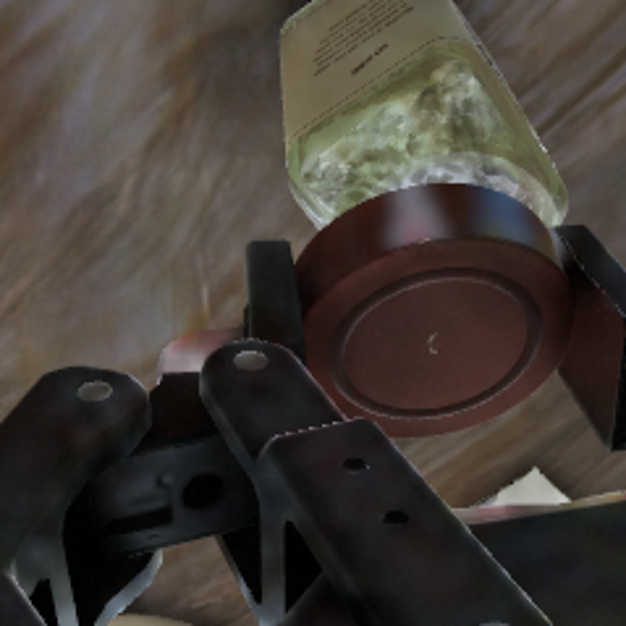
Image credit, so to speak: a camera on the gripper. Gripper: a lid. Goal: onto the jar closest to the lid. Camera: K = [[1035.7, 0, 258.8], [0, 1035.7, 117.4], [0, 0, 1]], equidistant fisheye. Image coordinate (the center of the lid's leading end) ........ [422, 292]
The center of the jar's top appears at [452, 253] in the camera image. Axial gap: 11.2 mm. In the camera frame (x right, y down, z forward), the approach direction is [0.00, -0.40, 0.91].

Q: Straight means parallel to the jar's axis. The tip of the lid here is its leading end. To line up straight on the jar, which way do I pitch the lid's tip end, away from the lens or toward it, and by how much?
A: Away from the lens, 11°
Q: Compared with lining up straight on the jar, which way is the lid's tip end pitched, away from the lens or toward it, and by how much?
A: Toward the lens, 11°
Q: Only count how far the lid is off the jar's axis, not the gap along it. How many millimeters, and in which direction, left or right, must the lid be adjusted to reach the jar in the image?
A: 6.5 mm, right
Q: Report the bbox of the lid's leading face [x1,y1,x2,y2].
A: [284, 181, 556, 385]
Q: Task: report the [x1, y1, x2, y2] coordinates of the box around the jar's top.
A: [340, 152, 561, 344]
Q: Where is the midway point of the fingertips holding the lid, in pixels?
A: [413, 287]
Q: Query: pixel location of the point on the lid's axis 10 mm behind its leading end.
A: [433, 337]
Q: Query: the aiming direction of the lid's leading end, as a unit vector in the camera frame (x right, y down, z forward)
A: [-0.05, -0.57, 0.82]
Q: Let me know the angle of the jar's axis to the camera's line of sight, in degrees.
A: 33
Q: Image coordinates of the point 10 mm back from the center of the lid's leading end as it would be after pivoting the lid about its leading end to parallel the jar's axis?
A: [431, 328]
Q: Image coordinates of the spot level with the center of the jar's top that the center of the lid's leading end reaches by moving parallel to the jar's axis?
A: [413, 256]
